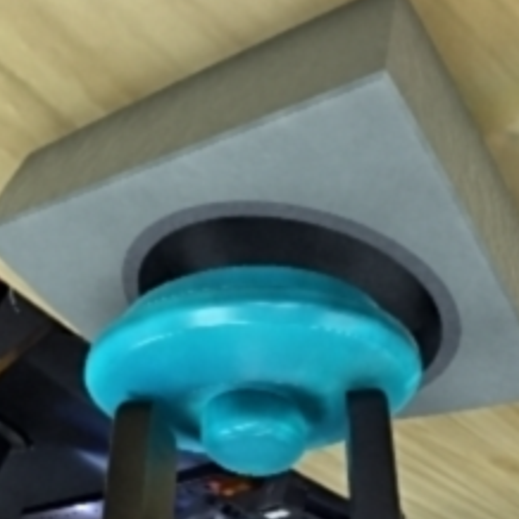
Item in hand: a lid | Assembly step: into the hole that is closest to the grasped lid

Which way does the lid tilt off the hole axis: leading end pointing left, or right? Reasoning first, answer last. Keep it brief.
Leading end at (251, 342)
20 mm back along its center line: (253, 446)
If it were straight, that would be at (219, 441)
The difference has a component of 33.4 px right
At about 6.21 px/mm, that's 33.4 / 6.21 = 5.4 mm
Its back end leans asin(5.4 / 20) = 16° that way, so its leading end points left
Answer: left
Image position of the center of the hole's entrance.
(284, 324)
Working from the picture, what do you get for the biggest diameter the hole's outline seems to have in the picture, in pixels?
310 px
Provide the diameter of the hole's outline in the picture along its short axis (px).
175 px
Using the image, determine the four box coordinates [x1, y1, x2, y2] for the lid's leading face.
[117, 262, 386, 399]
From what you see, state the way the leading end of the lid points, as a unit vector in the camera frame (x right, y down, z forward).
[0.02, -0.66, 0.75]
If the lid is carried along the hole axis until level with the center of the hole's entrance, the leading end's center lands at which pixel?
(261, 312)
